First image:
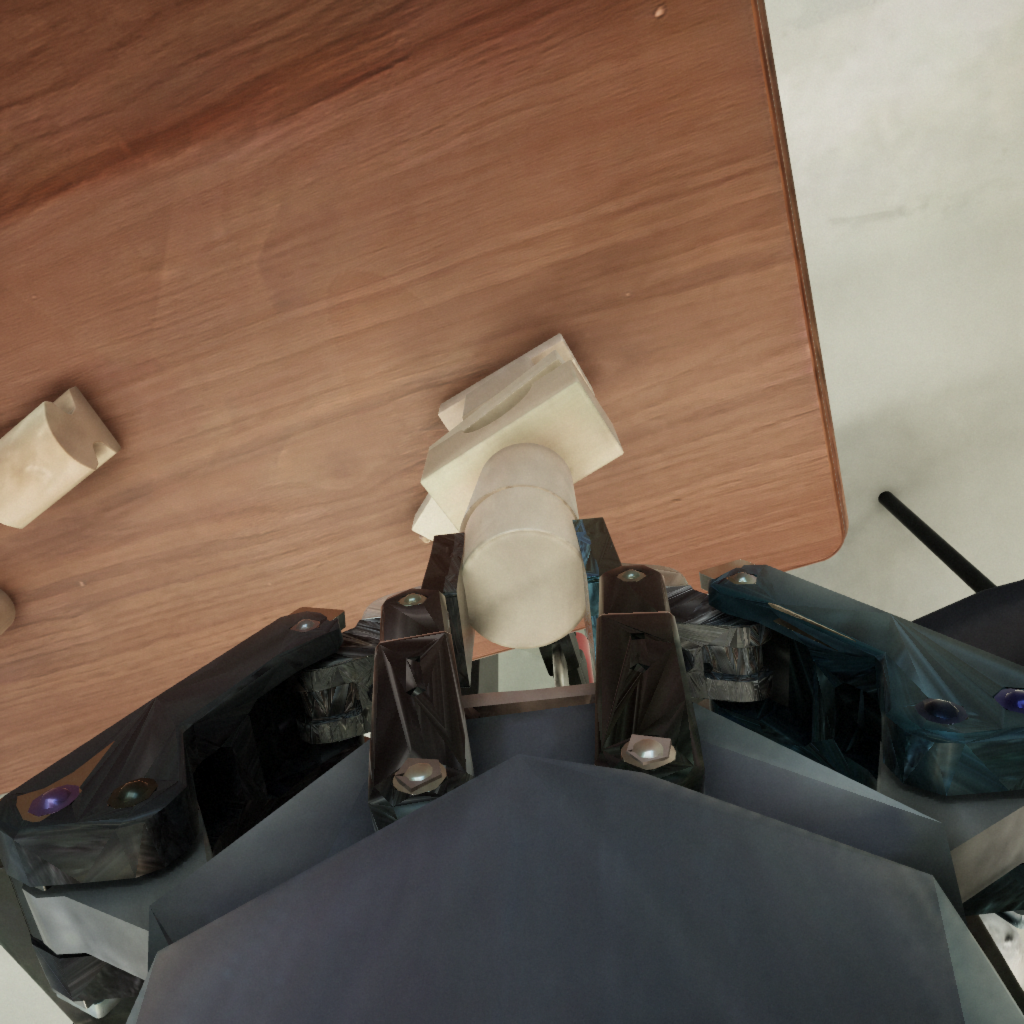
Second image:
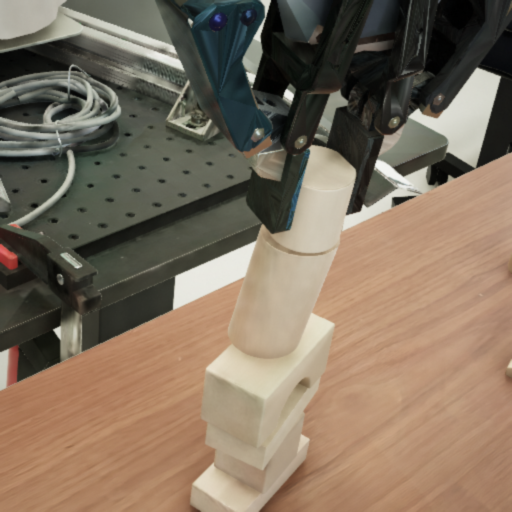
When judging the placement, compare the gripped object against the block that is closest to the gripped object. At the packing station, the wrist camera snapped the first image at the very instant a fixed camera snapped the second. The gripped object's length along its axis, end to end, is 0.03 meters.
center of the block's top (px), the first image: (520,541)
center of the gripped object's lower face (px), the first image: (521,540)
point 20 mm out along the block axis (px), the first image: (522,582)
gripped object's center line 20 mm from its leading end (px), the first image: (523,572)
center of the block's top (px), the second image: (300,233)
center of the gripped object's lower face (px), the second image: (303,229)
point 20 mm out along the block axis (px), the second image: (307,188)
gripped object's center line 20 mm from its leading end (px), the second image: (313,188)
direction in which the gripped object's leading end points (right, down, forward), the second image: [-0.15, 0.76, 0.64]
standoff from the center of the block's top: 3 mm
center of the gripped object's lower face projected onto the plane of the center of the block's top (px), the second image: (302,235)
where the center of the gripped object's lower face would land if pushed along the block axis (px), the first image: (521,535)

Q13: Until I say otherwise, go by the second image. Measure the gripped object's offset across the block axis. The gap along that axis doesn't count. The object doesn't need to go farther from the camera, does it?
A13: Yes, it does.

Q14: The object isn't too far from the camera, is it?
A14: No, it isn't.

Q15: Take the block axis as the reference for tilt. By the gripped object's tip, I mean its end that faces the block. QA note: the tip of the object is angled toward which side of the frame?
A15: Left

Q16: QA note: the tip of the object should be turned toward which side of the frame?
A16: Right

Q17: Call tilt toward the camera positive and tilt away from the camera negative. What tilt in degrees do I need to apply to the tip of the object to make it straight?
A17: +5.2°

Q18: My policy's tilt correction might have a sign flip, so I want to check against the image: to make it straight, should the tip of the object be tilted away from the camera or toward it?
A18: The tip should be tilted toward the camera.
